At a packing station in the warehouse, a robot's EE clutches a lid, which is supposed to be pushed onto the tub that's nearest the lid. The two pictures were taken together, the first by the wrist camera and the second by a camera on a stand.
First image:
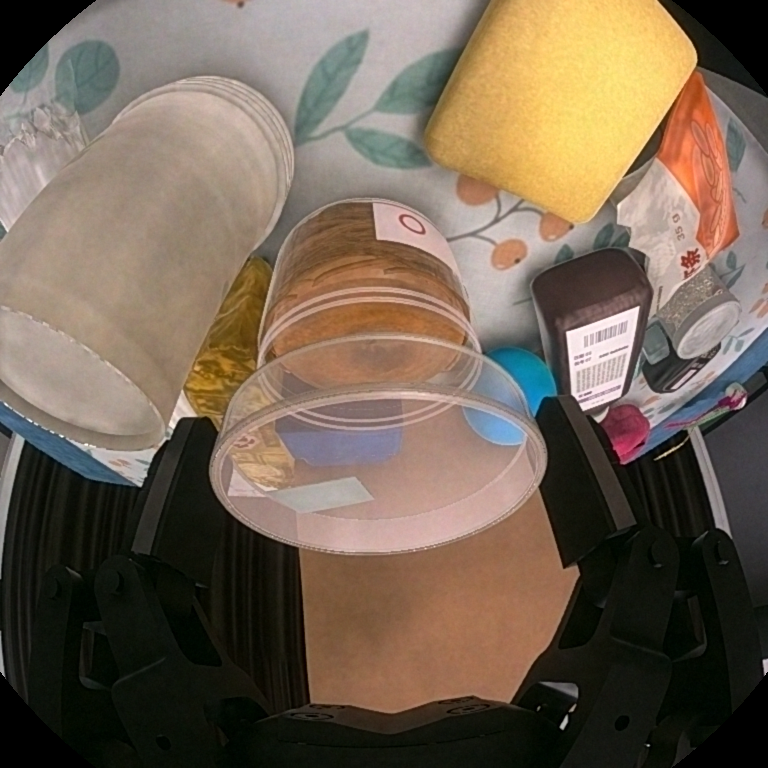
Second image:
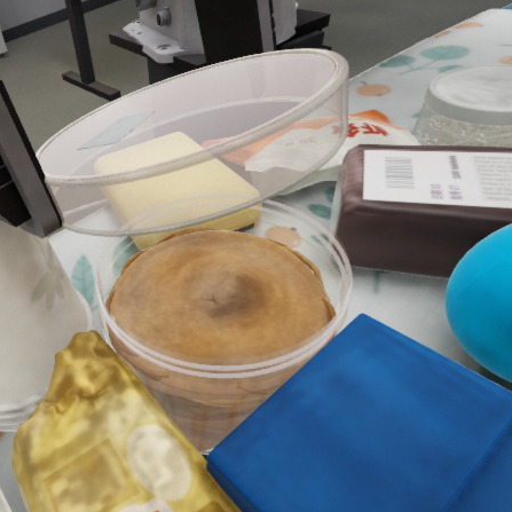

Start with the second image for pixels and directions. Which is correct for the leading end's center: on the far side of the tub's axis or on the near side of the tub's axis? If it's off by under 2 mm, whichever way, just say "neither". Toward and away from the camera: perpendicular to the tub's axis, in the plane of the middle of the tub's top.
far side
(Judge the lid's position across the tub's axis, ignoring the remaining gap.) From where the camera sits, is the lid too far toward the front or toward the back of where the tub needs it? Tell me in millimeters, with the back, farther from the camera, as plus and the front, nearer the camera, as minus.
+10.1 mm
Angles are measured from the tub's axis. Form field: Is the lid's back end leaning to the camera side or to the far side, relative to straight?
The back end leans 9° to the far side.
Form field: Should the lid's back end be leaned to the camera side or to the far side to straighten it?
The back end should be leaned 9° to the camera side.
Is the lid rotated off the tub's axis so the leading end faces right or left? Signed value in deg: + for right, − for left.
10
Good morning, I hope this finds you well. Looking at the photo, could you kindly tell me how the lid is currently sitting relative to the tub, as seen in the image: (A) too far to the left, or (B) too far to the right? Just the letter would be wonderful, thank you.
A
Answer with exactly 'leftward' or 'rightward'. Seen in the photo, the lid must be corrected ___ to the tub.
rightward
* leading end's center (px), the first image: (378, 460)
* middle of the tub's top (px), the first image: (370, 383)
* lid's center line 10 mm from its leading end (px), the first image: (379, 492)
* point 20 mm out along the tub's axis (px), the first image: (374, 434)
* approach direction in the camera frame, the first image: [-0.07, -0.84, 0.53]
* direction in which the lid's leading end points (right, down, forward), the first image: [-0.06, -0.69, 0.72]
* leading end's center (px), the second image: (180, 158)
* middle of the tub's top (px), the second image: (213, 263)
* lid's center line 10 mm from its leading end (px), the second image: (173, 124)
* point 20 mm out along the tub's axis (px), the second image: (214, 215)
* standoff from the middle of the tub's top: 33.7 mm
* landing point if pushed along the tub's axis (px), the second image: (184, 244)
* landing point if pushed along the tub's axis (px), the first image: (371, 359)
